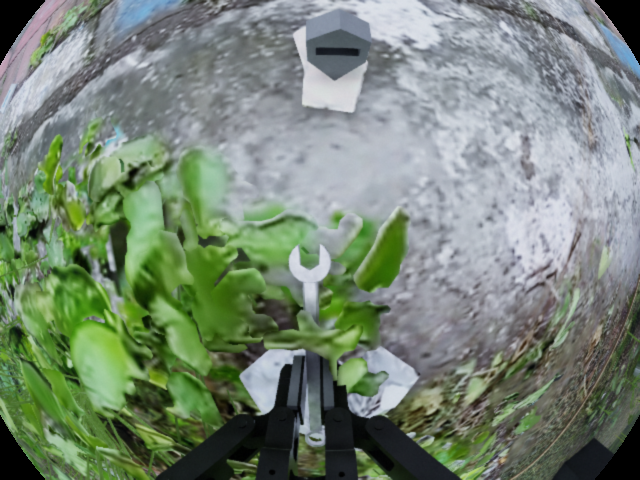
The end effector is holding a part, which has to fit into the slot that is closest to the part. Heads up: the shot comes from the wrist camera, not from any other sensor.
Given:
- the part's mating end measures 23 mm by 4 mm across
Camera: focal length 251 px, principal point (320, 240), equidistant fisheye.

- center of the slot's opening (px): (337, 51)
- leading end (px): (309, 243)
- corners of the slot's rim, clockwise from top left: (315, 47), (360, 48), (359, 56), (315, 55)
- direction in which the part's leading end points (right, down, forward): [-0.02, -1.00, -0.06]
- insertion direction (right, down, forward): [-0.01, -1.00, -0.06]
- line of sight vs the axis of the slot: 51 deg
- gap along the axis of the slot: 116 mm
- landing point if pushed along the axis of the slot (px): (309, 56)

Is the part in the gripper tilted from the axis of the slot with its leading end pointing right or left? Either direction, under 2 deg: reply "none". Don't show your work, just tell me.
none

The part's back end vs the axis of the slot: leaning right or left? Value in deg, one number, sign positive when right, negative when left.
1

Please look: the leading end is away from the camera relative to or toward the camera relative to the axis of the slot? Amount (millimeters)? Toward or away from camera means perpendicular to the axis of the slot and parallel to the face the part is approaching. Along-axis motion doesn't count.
away, 4 mm

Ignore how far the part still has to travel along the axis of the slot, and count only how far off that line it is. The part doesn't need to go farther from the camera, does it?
No, it doesn't.

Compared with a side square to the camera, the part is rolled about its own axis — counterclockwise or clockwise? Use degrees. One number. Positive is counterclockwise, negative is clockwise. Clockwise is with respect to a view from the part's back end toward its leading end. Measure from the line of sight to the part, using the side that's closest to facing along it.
4

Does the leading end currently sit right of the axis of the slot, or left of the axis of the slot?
left

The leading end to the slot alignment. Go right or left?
right

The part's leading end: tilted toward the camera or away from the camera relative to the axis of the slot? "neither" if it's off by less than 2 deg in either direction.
neither
